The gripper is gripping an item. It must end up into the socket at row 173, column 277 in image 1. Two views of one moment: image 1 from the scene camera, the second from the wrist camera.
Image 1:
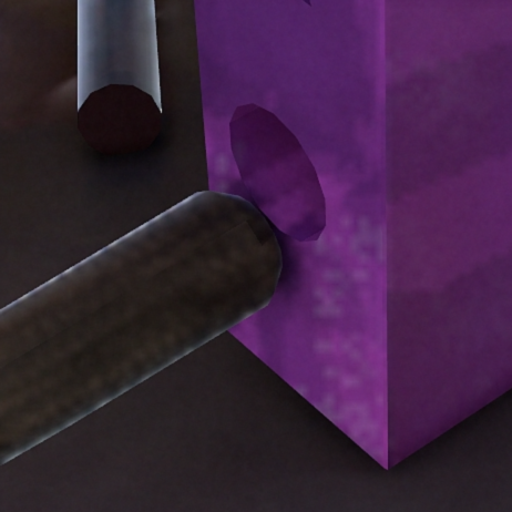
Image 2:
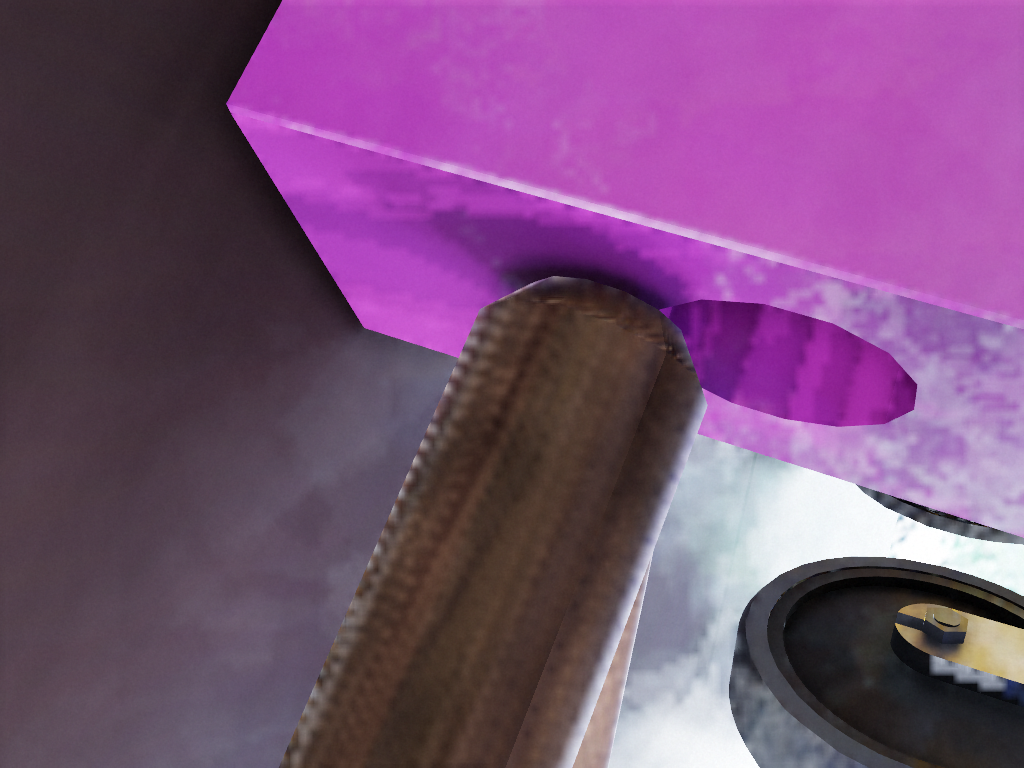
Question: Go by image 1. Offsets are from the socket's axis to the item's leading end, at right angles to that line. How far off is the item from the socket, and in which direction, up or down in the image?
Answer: 9.2 mm down
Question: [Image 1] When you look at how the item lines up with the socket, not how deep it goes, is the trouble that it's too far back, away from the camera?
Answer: Yes
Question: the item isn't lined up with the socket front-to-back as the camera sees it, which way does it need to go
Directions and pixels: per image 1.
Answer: forward, toward the camera
